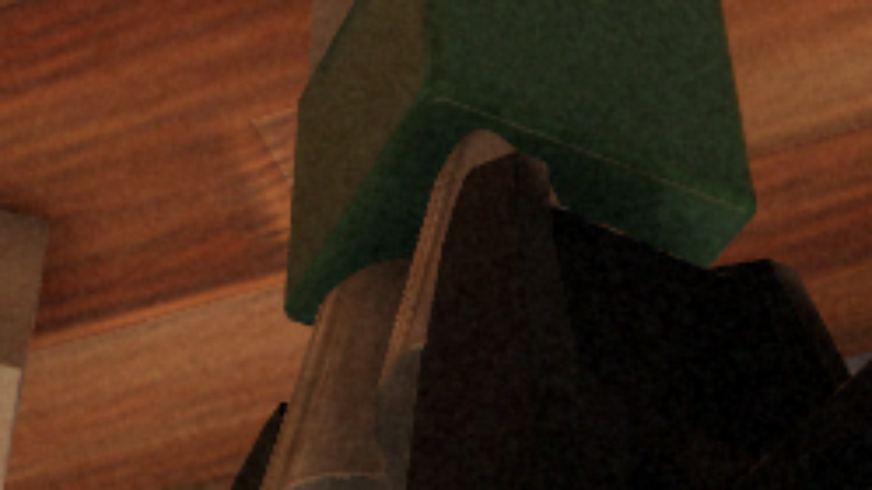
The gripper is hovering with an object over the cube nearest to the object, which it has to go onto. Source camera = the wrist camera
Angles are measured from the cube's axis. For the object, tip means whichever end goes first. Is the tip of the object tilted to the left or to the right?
The tip is tilted to the right.
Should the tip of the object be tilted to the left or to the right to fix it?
The tip should be tilted to the left.
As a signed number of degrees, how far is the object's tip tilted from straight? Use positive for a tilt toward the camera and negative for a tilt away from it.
-7°
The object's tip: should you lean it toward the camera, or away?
toward
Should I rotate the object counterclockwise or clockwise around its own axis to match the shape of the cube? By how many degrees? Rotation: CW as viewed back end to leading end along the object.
Counterclockwise, 6 degrees
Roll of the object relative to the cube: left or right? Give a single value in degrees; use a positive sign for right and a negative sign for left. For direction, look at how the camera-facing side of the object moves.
6
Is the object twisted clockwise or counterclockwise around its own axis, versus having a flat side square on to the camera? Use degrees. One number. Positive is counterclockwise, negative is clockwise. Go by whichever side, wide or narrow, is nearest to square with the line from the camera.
-26
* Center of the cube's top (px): (512, 269)
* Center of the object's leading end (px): (516, 299)
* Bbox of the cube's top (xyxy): [277, 85, 767, 422]
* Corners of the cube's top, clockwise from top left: (429, 85), (767, 211), (581, 422), (277, 324)
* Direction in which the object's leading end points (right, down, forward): [0.21, -0.66, 0.72]
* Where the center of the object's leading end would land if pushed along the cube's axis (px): (514, 266)
